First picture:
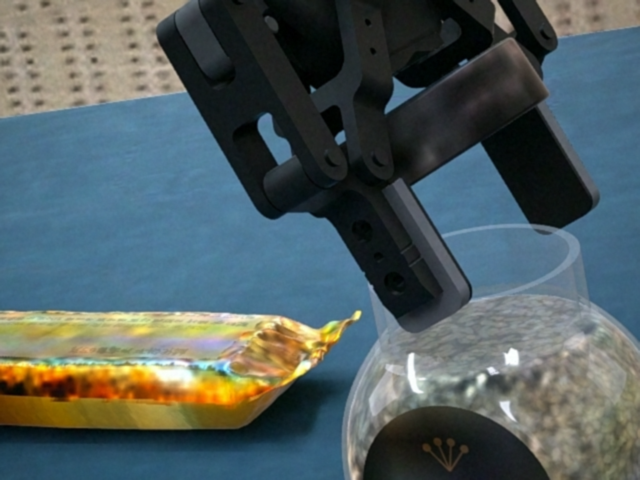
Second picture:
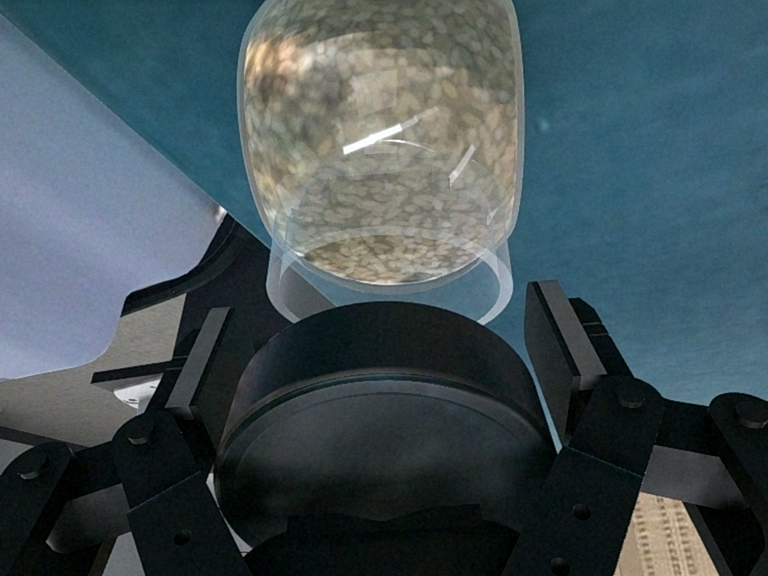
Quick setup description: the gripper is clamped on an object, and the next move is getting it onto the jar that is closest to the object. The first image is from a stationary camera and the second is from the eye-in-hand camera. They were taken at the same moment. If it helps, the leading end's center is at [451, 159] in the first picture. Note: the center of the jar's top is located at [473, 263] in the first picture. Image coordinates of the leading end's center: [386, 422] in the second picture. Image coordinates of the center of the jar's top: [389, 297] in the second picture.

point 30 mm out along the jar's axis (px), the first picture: [454, 163]
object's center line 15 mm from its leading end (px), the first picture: [421, 114]
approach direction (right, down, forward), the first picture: [0.19, 0.93, 0.32]
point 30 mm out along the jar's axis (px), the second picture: [388, 416]
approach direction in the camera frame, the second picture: [0.01, -0.87, 0.49]
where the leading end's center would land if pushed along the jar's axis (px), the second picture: [387, 296]
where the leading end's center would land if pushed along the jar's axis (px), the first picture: [470, 264]
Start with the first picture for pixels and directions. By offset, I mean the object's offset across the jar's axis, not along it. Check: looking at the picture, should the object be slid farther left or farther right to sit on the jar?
Farther right
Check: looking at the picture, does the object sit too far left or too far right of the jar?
Too far left
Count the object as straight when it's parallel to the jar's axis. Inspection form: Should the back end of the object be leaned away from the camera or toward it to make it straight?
The back end should be leaned 17° toward the camera.
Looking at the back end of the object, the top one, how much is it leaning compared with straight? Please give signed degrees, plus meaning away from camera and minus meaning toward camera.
+17°
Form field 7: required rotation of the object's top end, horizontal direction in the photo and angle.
Right, 22°
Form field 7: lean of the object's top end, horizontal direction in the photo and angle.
Left, 22°
